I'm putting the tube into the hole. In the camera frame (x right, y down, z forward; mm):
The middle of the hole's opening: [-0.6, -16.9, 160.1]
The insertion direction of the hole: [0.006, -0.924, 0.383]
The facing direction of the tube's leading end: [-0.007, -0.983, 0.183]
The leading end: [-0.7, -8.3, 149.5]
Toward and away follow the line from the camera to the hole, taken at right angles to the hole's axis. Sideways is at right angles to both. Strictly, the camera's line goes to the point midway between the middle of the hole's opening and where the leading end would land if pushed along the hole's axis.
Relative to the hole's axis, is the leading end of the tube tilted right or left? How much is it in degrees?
1 degree left

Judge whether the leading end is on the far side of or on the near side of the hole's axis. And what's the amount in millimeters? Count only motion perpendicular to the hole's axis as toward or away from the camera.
6.5 mm to the near side

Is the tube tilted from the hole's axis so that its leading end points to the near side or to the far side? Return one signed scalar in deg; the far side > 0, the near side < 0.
-12
